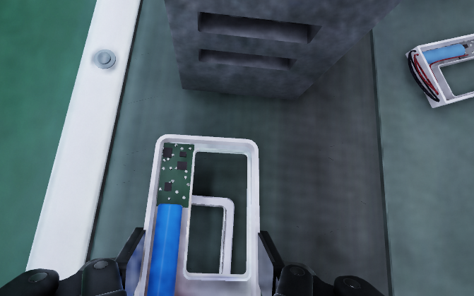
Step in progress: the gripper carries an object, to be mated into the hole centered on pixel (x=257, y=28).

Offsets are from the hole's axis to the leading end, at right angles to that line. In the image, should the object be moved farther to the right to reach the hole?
Yes
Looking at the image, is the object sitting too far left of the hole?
Yes
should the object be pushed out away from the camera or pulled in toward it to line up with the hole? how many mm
pulled in toward the camera, 31.3 mm
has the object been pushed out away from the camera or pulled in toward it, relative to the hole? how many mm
pushed out away from the camera, 31.3 mm
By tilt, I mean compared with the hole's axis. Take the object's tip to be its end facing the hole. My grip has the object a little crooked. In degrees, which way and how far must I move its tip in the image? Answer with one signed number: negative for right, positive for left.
-2°
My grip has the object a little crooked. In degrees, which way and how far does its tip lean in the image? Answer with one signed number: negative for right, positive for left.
2°
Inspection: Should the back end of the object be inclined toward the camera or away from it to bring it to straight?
The back end should be inclined 4° away from the camera.
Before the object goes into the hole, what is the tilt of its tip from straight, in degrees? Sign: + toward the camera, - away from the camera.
-4°
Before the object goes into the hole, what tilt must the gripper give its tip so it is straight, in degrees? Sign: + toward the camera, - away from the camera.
+4°
